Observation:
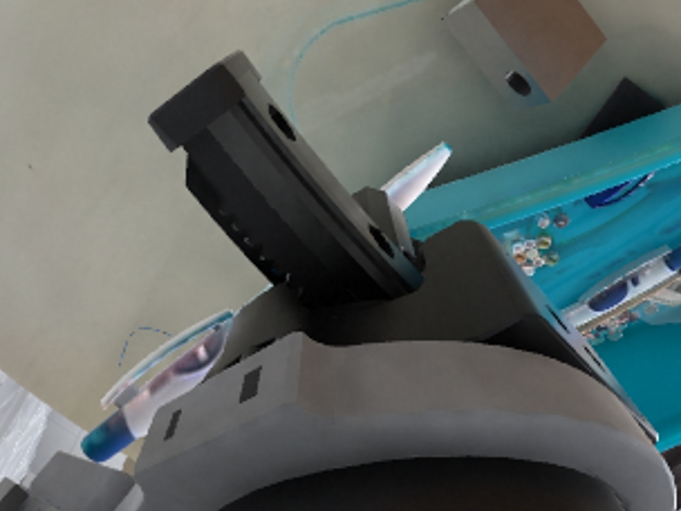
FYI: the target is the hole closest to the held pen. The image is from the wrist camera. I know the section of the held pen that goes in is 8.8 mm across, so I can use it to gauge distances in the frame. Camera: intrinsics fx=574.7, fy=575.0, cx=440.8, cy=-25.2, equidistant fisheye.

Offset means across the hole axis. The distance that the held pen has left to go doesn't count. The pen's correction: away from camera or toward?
Toward the camera.
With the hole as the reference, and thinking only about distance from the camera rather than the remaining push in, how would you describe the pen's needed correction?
Closer to the camera
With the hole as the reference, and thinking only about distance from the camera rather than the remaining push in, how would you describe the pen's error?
Further from the camera than the target
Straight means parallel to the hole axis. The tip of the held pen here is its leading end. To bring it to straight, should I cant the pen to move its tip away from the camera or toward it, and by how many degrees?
Tip away from the camera, 2°
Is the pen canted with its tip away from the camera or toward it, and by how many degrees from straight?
Tip toward the camera, 2°
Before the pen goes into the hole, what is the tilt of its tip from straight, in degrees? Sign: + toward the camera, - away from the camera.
+2°
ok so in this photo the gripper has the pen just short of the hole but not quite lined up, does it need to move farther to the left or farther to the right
farther to the right
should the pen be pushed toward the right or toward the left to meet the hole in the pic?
toward the right
